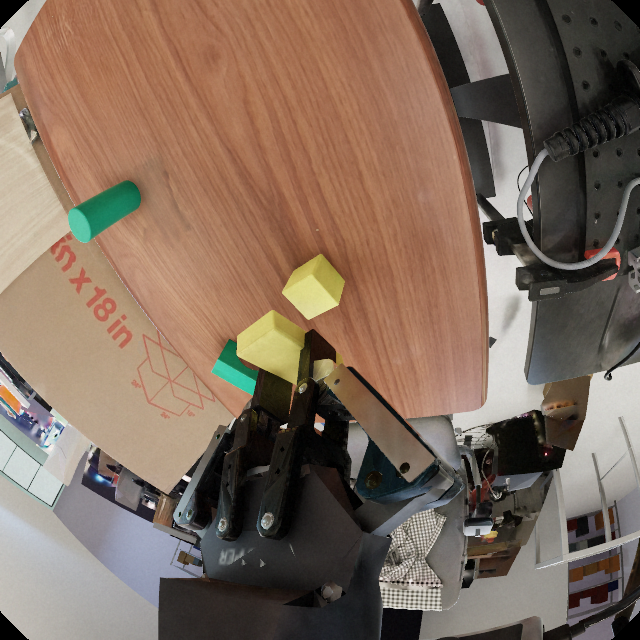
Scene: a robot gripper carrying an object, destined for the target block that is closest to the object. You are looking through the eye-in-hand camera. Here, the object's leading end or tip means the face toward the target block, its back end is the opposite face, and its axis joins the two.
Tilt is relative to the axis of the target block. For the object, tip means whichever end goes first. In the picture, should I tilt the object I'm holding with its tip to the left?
No
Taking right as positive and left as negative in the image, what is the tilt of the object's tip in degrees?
-21°
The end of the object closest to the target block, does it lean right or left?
It leans left.
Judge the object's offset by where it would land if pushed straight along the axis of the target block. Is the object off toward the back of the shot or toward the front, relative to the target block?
Toward the back
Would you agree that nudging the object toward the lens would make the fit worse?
No
